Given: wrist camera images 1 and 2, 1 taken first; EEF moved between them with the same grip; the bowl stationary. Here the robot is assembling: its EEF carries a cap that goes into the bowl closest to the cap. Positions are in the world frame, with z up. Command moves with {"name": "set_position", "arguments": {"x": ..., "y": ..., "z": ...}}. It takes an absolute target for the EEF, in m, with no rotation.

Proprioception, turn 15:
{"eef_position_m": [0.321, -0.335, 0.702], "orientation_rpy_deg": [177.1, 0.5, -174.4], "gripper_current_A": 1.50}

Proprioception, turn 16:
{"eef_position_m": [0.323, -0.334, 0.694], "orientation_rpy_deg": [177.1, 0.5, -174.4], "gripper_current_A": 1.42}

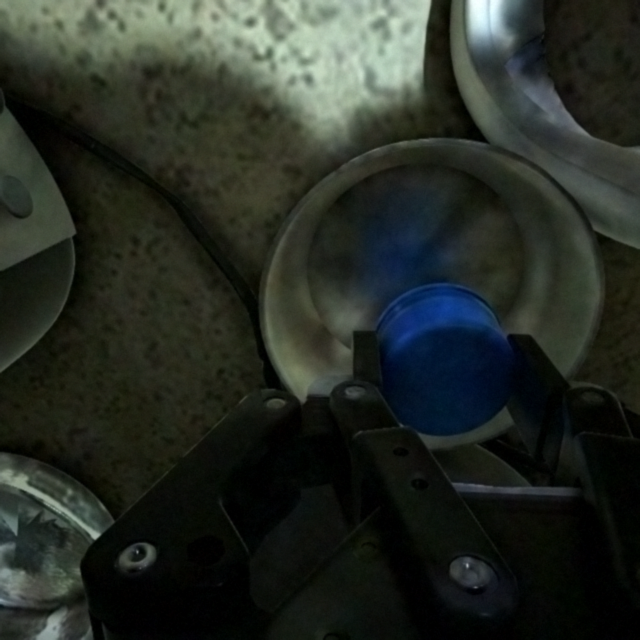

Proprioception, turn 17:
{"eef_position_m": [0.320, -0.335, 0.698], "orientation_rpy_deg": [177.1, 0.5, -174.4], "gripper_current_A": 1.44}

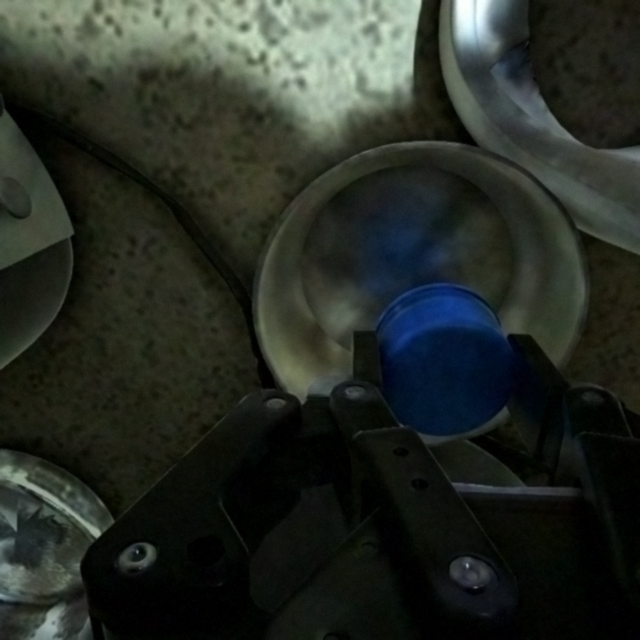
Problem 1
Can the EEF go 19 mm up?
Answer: {"name": "set_position", "arguments": {"x": 0.320, "y": -0.335, "z": 0.717}}
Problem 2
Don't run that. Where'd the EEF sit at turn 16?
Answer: [0.323, -0.334, 0.694]
